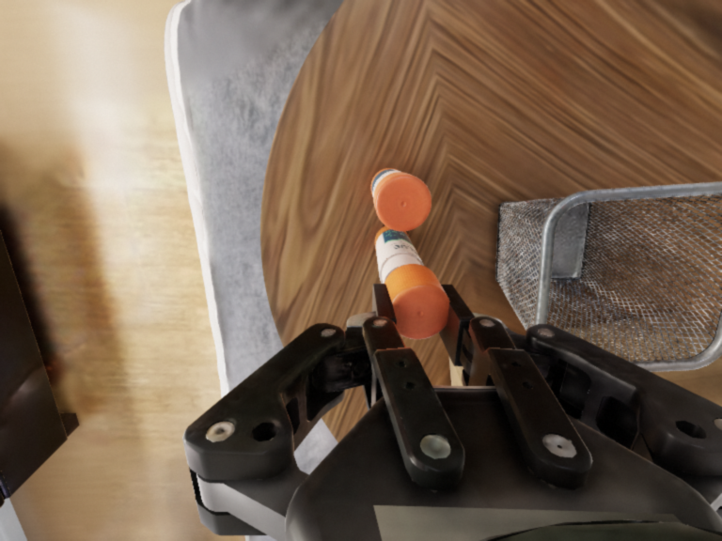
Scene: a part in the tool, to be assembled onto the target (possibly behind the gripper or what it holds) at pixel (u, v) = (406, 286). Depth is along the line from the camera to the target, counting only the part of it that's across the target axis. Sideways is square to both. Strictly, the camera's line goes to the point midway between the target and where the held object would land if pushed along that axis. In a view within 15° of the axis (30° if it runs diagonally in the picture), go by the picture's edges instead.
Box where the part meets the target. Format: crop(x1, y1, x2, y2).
crop(360, 210, 460, 310)
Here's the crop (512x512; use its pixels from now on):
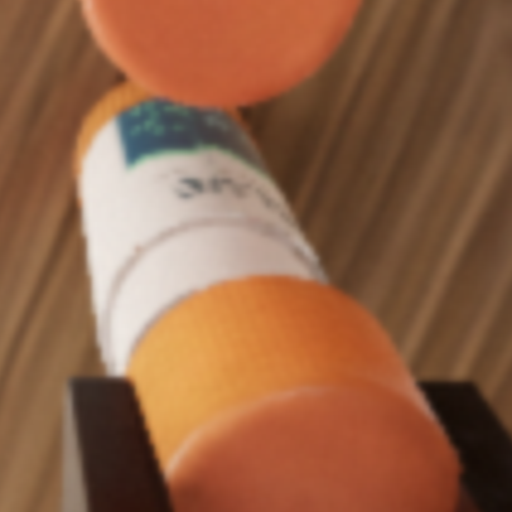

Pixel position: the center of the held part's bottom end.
(260, 408)

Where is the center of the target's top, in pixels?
(236, 388)

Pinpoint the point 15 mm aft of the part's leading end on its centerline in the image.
(289, 479)

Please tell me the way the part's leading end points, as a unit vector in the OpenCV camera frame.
[-0.03, -0.37, 0.93]

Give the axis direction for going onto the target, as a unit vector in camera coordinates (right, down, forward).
[0.01, -0.32, 0.95]

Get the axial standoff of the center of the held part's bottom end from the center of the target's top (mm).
13 mm

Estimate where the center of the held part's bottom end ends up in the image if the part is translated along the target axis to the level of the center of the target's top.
(244, 363)

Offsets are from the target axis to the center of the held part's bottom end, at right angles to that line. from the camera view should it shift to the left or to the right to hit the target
to the left

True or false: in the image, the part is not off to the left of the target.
True

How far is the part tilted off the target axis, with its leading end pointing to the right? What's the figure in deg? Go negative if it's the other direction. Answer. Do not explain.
-1

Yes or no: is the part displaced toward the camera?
Yes

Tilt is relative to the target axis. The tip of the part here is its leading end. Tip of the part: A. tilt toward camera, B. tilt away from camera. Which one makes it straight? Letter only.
B
